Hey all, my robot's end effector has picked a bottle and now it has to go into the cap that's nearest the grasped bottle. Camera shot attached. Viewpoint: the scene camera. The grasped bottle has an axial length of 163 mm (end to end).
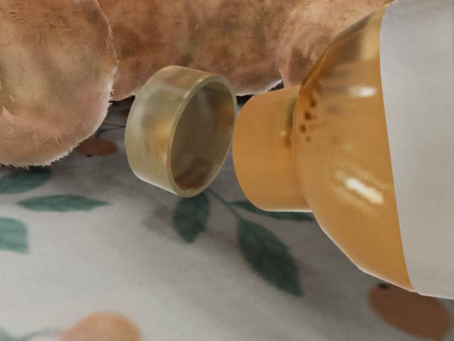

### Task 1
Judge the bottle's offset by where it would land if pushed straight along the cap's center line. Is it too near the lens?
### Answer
No
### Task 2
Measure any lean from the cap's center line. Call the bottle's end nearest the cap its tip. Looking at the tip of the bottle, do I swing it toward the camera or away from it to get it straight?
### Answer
Toward
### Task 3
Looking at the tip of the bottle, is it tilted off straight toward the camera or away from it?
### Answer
Away
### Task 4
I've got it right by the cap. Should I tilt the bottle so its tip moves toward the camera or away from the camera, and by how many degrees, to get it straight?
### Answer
Tip toward the camera, 16°
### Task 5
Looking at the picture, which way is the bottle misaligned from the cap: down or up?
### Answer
Up
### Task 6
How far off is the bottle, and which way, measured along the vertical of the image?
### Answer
2.0 mm toward the top
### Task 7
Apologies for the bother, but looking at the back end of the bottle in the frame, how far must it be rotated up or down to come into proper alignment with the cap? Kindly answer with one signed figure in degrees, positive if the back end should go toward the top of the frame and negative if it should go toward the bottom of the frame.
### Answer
-19°
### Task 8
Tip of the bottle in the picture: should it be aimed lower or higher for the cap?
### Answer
higher
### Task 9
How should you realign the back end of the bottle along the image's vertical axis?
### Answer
Tilt it down
